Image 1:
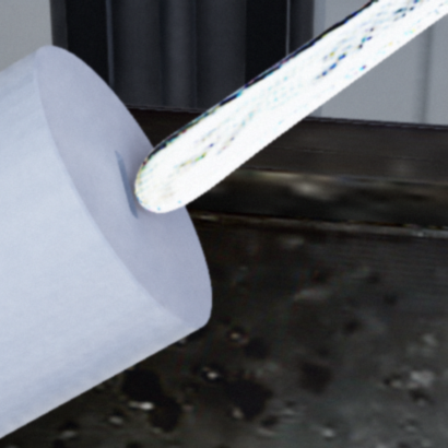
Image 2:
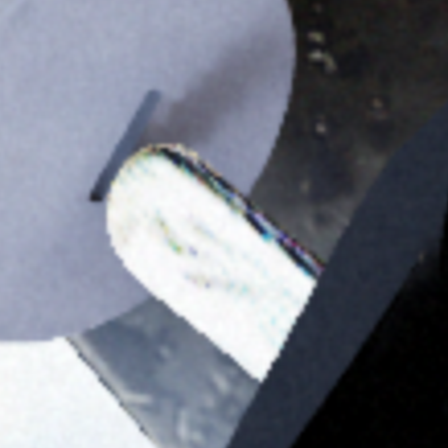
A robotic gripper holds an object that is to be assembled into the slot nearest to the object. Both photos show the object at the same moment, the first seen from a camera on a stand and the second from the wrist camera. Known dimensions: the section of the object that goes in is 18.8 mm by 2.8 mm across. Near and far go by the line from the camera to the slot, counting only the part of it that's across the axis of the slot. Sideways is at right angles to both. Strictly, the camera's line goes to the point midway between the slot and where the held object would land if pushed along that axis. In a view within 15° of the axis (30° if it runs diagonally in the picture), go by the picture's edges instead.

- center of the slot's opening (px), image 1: (126, 184)
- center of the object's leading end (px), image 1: (137, 198)
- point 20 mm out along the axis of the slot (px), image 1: (204, 139)
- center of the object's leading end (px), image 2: (121, 175)
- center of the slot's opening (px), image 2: (125, 145)
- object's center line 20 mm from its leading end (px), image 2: (200, 243)
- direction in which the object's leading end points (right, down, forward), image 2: [-0.64, -0.35, 0.68]
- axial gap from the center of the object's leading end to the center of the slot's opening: 1 mm
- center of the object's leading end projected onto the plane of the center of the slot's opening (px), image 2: (116, 171)
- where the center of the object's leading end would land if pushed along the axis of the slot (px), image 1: (132, 200)

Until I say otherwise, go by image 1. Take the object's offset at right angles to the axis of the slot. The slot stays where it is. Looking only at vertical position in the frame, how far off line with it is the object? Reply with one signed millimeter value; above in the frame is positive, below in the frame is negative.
-4 mm

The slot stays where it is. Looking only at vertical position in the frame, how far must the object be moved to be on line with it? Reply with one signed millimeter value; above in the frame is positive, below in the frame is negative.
+4 mm

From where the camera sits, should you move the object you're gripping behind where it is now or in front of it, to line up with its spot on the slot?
Behind

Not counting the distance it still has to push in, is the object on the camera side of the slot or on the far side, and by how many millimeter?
On the camera side, 2 mm.

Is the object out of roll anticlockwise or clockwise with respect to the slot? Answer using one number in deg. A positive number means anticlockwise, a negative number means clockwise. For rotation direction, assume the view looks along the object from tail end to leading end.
-0.4

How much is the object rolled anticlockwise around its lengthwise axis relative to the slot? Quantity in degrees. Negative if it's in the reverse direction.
-0.4

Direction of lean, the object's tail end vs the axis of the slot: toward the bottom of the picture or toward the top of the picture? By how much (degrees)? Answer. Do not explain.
up, 4.6 degrees

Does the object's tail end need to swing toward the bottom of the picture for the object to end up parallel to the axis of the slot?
yes

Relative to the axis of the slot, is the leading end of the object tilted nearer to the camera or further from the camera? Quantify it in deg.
further, 2.4 degrees

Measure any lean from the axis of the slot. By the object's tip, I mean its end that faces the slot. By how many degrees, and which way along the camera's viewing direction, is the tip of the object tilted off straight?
2.4° away from the camera
